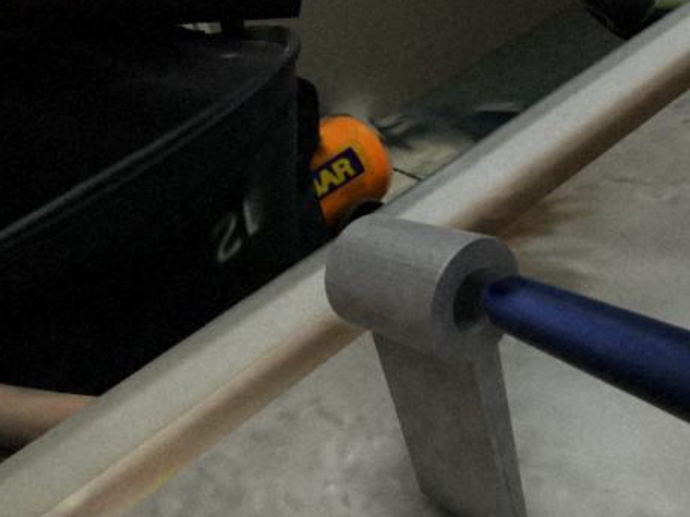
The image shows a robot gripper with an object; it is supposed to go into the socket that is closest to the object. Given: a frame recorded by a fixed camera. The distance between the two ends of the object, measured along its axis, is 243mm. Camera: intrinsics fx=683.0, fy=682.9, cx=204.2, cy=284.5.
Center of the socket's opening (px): (476,302)
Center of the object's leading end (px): (490,295)
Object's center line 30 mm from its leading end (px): (652,359)
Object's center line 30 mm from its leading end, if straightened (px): (673,346)
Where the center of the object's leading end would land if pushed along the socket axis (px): (485,293)

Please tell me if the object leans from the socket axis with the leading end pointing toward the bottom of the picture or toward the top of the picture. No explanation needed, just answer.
Up

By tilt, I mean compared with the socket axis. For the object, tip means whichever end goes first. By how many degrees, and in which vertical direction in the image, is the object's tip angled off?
5° up

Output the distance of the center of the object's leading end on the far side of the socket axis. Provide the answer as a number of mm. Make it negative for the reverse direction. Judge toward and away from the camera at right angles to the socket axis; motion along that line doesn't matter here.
2

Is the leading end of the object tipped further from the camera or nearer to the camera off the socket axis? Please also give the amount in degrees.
Further, 7 deg
